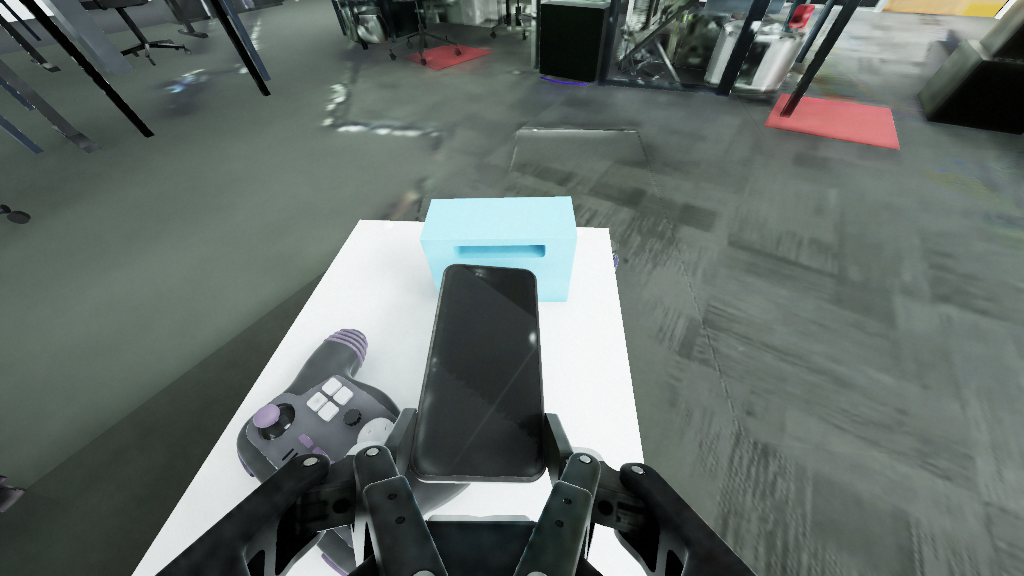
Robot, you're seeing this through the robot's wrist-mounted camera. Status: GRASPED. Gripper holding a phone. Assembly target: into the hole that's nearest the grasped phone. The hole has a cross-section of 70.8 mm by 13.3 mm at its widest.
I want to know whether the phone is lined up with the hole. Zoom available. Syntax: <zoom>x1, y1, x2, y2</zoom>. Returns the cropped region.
<zoom>350, 176, 750, 576</zoom>
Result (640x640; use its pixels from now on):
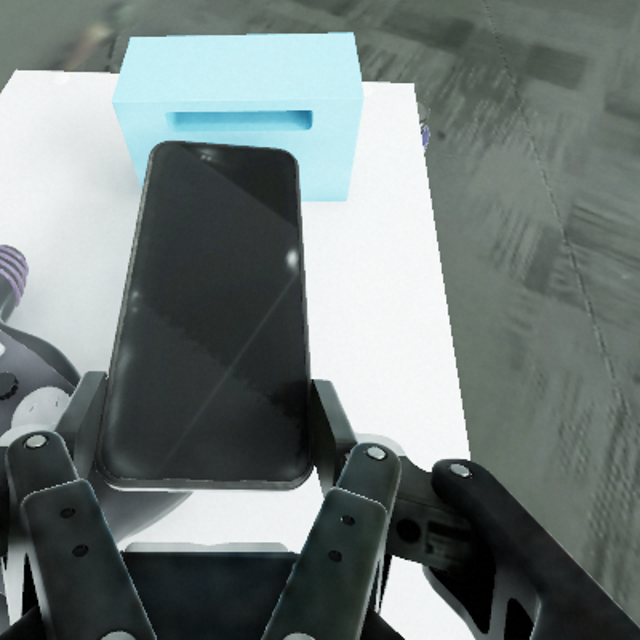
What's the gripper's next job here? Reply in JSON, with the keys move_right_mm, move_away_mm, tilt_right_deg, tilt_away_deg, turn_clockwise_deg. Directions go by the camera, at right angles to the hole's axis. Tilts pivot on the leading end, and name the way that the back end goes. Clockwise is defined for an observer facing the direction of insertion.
{"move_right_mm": 5.7, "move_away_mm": -2.4, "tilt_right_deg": -1, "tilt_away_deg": -1, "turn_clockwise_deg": -8}
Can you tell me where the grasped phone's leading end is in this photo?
(225, 149)
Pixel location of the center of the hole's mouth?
(239, 121)
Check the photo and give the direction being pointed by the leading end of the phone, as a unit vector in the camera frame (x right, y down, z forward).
[0.00, -0.78, 0.62]
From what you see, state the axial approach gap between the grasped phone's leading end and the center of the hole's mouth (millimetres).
17
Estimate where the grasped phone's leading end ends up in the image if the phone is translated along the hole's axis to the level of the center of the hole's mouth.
(227, 124)
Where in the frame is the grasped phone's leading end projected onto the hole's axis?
(238, 147)
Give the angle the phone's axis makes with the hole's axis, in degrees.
2
